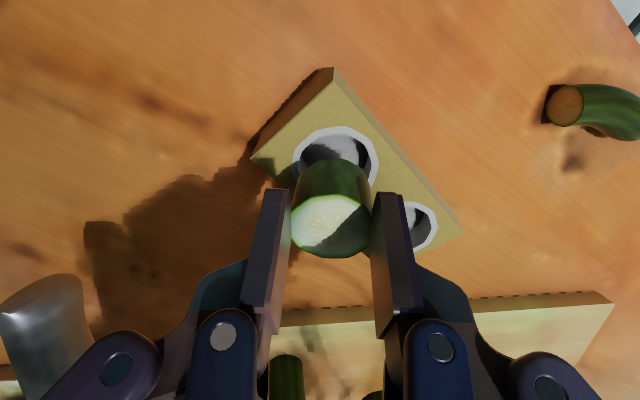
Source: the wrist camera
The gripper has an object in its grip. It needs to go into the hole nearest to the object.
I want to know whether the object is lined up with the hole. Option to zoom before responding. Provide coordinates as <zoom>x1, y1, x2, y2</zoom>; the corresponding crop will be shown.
<zoom>240, 90, 400, 250</zoom>
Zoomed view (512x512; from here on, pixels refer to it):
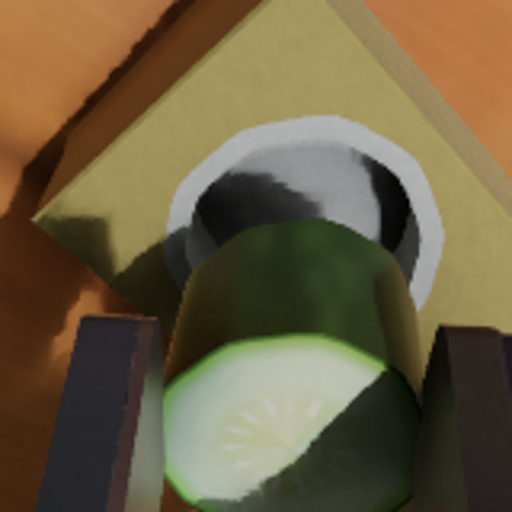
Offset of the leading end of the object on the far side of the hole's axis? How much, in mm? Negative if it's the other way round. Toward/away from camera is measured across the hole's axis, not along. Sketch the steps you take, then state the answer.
Leading end at [298, 324], hole at [303, 248]
Gap along the axis ≈ 14.0 mm
Pushed straight in, it lands at [300, 264]
Its miss has a component of 16.2 px away from the camera
Scale that way ≈ 6.08 px/mm
Offset = 16.2 / 6.08 = 2.7 mm
Final answer: 2.7
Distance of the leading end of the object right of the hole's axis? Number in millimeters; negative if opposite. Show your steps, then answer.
Leading end at [298, 324], hole at [303, 248]
Gap along the axis ≈ 14.0 mm
Pushed straight in, it lands at [300, 264]
Its miss has a component of 2.8 px left
Scale that way ≈ 7.16 px/mm
Offset = 2.8 / 7.16 = 0.4 mm
Final answer: -0.4
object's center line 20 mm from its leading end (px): [290, 429]
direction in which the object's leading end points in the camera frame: [0.08, -0.61, 0.79]
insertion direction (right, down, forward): [0.06, -0.62, 0.78]
